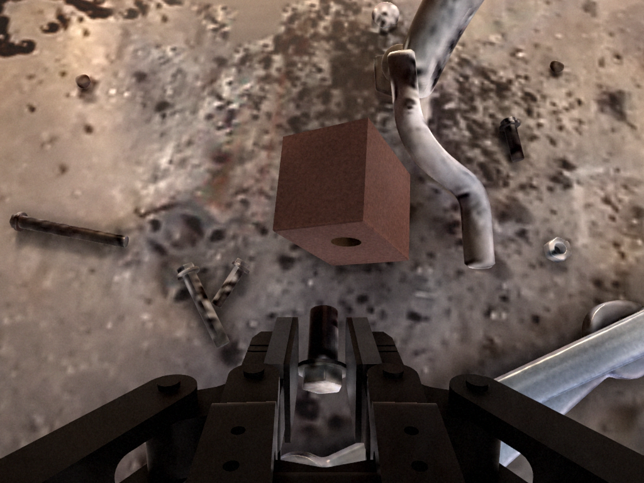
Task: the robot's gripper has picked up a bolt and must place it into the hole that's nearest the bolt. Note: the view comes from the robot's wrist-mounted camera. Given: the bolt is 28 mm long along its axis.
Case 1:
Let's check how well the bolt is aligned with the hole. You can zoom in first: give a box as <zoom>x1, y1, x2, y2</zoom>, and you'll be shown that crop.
<zoom>180, 210, 420, 450</zoom>
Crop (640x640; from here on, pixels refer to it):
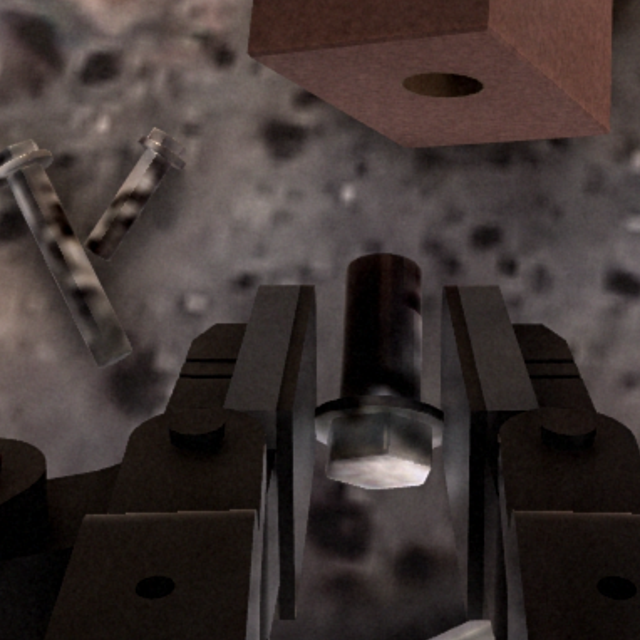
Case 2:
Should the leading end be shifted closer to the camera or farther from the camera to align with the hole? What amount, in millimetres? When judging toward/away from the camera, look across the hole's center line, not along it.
2.0 mm farther
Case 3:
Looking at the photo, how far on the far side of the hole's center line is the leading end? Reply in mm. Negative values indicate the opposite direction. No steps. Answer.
-2.0
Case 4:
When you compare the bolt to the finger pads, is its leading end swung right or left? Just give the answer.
Right
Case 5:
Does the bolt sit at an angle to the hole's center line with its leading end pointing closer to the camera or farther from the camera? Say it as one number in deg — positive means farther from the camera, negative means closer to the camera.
18.3
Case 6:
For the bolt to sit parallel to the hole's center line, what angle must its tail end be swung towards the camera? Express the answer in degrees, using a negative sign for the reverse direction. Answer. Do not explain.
-18.3
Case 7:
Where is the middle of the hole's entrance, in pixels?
(442, 85)
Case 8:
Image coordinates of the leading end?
(384, 269)
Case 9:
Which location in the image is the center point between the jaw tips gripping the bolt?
(379, 383)
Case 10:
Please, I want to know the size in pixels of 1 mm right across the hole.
7.0
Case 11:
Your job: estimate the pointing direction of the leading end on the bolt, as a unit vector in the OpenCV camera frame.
[0.05, -0.80, 0.59]
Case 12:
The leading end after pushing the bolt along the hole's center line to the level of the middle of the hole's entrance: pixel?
(398, 78)
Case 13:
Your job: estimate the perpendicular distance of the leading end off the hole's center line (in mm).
6.7
